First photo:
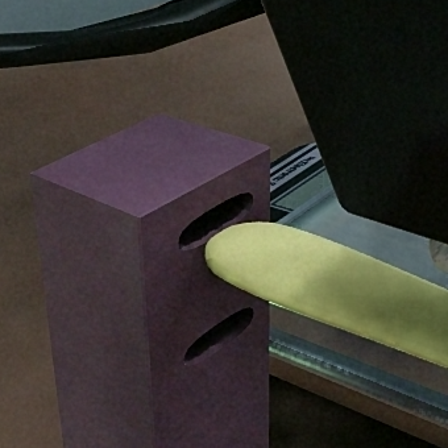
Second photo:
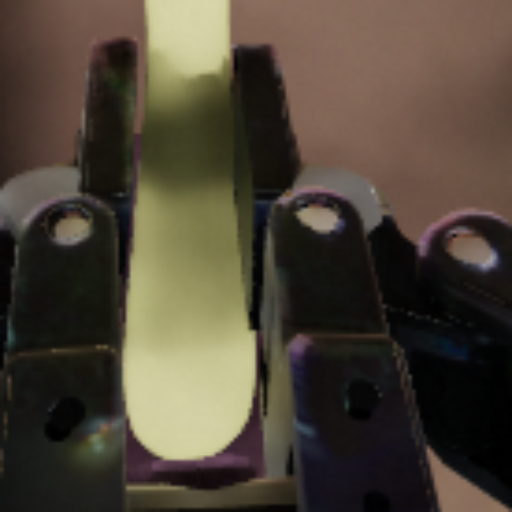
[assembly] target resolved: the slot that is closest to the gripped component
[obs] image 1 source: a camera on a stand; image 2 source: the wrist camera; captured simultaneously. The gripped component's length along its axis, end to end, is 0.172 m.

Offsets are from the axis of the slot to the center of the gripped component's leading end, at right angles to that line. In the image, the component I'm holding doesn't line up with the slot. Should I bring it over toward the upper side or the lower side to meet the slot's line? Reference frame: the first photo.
upper
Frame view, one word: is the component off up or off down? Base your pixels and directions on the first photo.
down
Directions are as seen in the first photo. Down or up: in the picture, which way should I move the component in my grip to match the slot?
up
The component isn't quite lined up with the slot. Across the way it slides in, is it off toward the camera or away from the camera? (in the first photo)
away
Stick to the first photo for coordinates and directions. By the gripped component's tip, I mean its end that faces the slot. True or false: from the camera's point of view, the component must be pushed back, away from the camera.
False
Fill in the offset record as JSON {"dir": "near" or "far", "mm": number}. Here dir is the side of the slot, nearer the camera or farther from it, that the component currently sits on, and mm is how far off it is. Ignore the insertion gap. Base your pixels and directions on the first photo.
{"dir": "far", "mm": 2.1}
